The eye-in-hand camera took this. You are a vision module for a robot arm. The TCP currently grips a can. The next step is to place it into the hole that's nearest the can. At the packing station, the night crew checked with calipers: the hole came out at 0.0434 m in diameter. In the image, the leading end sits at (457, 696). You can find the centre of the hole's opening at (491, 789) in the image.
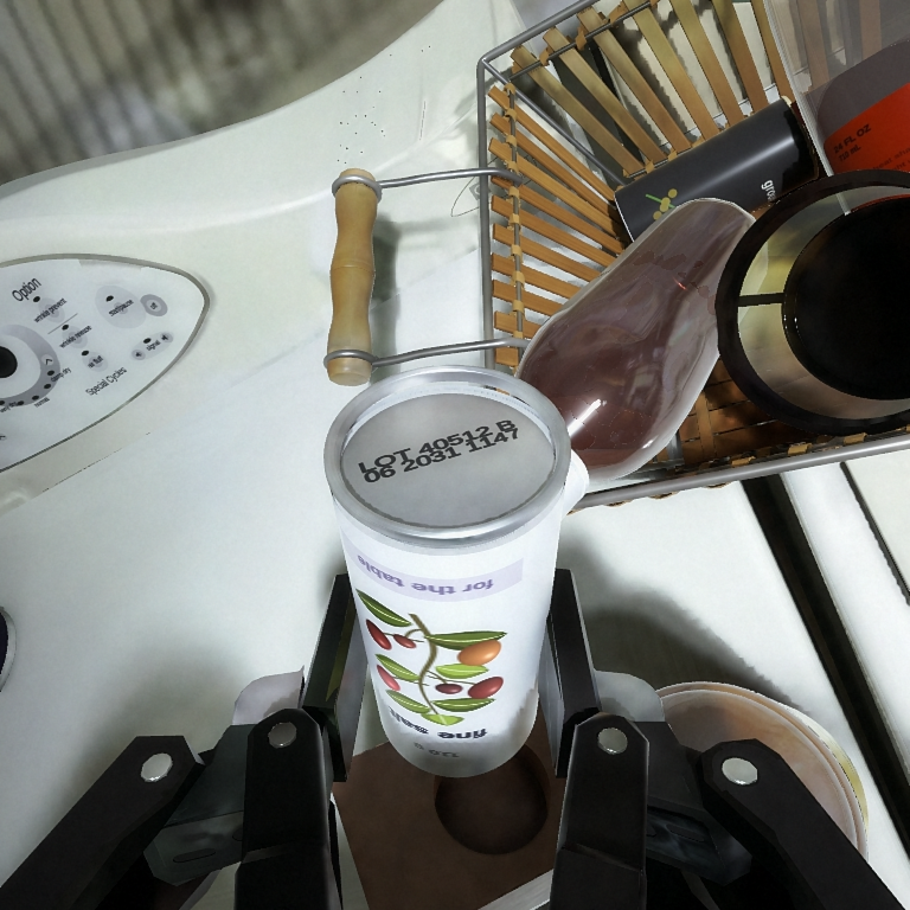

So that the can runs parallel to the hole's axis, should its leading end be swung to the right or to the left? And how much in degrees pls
Left, 1 degree
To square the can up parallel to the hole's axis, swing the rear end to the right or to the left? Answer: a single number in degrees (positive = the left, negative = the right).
-1
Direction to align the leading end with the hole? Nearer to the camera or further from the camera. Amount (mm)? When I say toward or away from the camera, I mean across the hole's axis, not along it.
Further, 15 mm
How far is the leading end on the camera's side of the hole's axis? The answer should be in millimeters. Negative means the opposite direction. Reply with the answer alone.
15
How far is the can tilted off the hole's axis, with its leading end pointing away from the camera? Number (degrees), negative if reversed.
0
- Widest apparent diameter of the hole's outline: 123 px
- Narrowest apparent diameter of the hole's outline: 117 px
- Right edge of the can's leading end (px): (537, 699)
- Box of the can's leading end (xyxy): [378, 626, 536, 777]
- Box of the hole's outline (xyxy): [433, 732, 550, 854]
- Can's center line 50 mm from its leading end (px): (452, 581)
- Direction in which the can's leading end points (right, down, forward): [0.02, 0.71, 0.70]
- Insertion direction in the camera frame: [0.01, 0.72, 0.70]
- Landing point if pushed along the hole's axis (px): (459, 830)
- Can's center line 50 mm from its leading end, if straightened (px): (456, 580)
